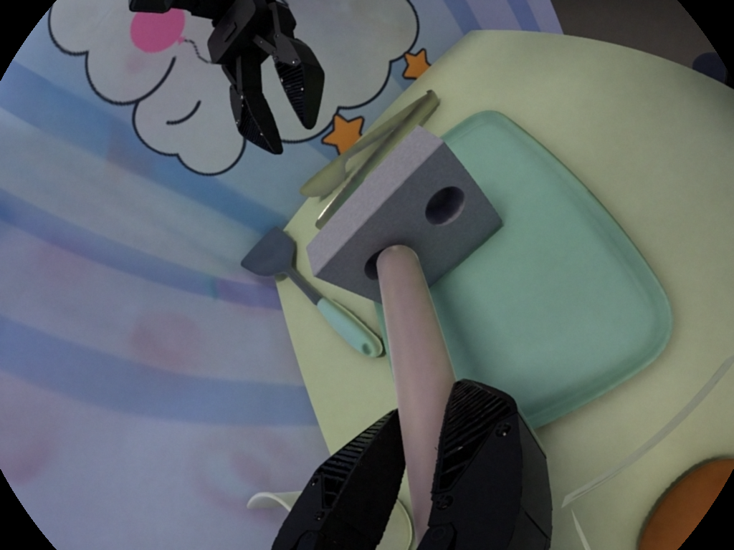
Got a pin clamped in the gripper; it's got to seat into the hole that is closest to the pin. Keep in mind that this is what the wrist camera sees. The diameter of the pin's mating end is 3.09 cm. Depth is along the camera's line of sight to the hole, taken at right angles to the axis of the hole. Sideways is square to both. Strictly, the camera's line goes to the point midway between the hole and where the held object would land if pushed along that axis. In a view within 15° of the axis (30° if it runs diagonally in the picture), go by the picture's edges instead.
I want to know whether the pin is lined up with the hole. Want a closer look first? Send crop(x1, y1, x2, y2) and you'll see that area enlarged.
crop(340, 200, 540, 400)
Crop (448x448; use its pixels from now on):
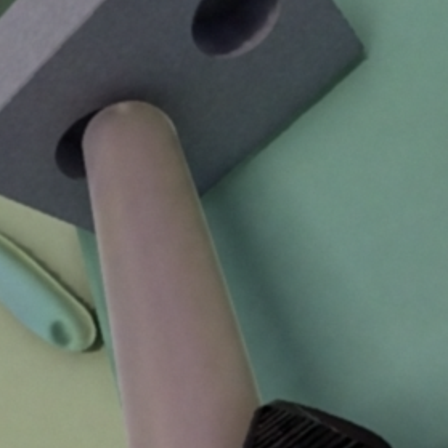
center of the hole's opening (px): [103, 146]
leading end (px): [128, 136]
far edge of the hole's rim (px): [119, 173]
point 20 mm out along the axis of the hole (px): [125, 188]
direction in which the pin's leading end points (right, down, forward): [-0.07, -0.64, 0.77]
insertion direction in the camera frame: [-0.31, -0.68, 0.66]
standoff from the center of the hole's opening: 4.0 mm
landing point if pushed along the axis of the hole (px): [123, 128]
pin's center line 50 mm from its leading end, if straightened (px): [196, 253]
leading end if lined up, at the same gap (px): [107, 153]
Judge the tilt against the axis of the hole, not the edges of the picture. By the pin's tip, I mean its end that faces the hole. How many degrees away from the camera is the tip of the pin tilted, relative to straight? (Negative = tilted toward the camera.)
12°
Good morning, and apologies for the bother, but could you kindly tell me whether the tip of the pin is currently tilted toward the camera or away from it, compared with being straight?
Away
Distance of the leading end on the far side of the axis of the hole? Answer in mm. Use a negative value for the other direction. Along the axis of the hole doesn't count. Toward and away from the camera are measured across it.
-2.5
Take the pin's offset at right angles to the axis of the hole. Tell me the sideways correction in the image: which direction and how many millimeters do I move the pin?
Left, 8.8 mm
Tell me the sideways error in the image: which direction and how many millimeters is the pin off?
Right, 8.8 mm
